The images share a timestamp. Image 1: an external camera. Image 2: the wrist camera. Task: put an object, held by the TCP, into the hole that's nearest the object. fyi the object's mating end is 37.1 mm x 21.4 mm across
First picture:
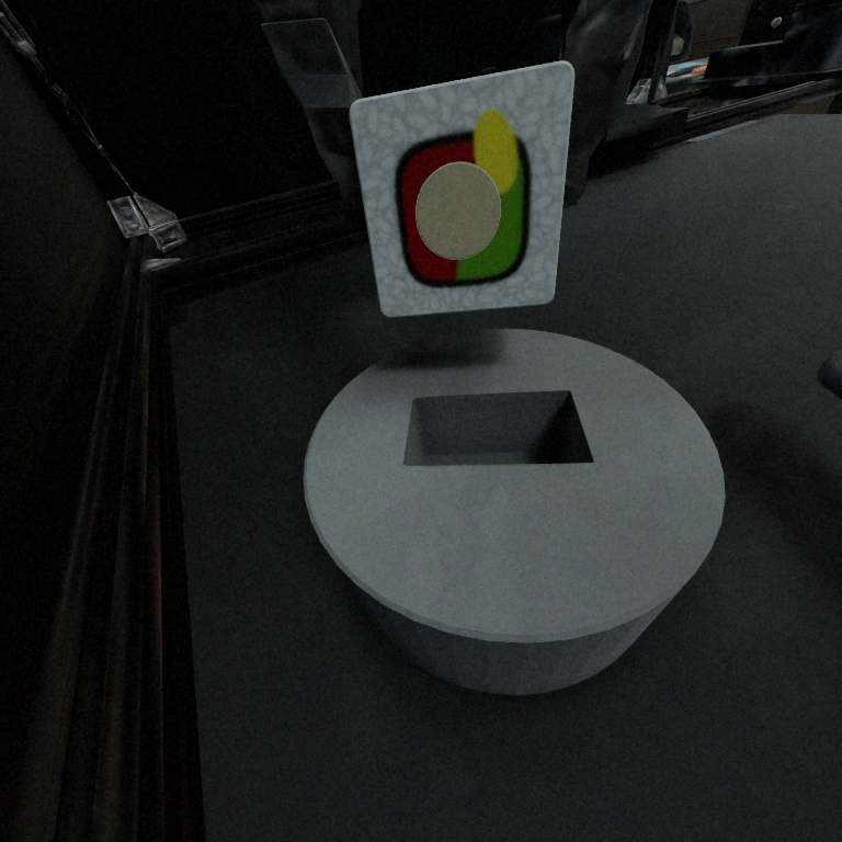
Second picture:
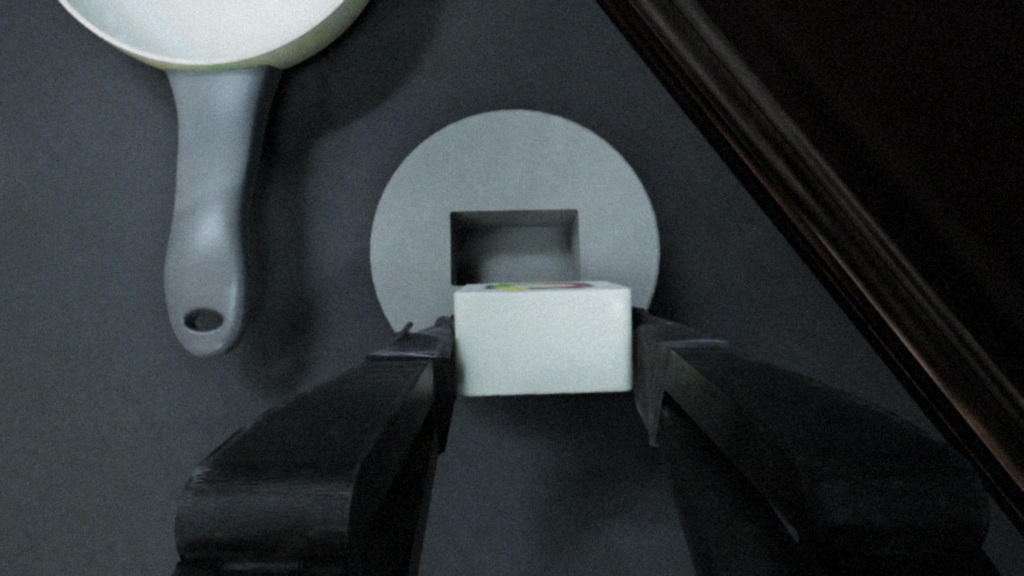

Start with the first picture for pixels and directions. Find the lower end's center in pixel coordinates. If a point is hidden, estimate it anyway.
x=464, y=300

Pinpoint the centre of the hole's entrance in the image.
x=491, y=425

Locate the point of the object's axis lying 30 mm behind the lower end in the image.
x=457, y=143

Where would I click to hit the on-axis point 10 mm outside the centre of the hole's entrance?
x=491, y=391

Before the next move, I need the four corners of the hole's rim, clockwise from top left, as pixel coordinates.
x=413, y=397, x=570, y=389, x=594, y=462, x=402, y=466

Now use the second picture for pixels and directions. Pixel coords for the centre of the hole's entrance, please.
x=515, y=247

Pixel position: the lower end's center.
x=537, y=321

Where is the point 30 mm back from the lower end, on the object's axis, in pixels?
x=544, y=337

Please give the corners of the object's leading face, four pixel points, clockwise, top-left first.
x=466, y=283, x=606, y=280, x=607, y=358, x=468, y=362

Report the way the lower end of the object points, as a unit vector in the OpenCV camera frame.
[-0.01, -0.06, 1.00]

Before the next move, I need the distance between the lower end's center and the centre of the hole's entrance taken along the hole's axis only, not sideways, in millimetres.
18.9 mm

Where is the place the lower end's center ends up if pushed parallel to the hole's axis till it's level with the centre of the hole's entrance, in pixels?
x=534, y=326

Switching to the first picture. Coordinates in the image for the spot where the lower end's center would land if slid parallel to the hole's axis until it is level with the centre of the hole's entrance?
x=468, y=365

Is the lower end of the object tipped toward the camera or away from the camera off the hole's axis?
toward

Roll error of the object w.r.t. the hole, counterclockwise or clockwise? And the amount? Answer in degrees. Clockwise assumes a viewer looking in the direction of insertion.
0°

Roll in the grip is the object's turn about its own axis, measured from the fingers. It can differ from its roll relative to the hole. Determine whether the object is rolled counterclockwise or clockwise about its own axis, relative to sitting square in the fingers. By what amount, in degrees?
counterclockwise, 1°

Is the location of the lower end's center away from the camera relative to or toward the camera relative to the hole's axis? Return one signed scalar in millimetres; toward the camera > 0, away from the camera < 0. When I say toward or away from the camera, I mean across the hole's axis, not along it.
-23.7

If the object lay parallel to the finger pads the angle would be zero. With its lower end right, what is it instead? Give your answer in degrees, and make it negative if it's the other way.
0

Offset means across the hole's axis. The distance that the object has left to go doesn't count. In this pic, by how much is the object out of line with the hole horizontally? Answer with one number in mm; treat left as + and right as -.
+5.3 mm

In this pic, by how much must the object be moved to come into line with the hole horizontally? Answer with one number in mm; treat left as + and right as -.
-5.3 mm

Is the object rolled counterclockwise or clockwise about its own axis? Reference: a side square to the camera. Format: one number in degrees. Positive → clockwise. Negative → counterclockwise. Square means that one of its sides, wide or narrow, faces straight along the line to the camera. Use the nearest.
1

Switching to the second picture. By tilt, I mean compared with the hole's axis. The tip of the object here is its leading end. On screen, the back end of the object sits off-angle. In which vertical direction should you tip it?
Up

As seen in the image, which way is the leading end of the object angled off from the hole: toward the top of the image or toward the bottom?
top

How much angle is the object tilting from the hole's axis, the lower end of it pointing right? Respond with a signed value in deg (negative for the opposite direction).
0
